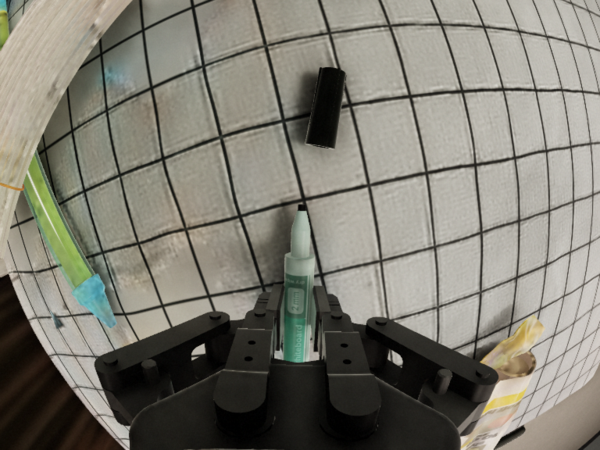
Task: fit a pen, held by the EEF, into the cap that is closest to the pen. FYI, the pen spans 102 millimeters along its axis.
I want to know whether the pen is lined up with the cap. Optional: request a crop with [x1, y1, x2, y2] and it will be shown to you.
[200, 130, 350, 280]
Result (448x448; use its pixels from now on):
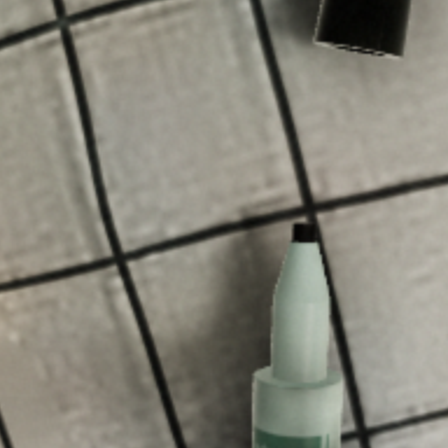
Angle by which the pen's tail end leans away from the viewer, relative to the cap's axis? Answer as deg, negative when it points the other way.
-4
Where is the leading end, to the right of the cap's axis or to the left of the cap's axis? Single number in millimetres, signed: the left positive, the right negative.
+4
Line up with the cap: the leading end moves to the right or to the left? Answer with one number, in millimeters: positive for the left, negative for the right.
-4
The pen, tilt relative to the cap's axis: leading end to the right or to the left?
left
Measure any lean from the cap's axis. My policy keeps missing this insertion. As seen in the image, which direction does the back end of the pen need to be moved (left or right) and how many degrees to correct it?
Left, 8 degrees
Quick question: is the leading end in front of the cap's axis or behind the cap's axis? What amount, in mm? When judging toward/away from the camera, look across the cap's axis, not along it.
Unclear from this view: somewhere between 19 mm in front and 8 mm behind. I'd look again from closer, or from another side.
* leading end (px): [304, 223]
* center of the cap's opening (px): [358, 50]
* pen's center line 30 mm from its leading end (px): [297, 390]
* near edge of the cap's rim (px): [359, 49]
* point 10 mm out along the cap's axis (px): [348, 107]
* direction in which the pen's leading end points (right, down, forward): [0.04, -0.99, -0.16]
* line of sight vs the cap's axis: 87 degrees
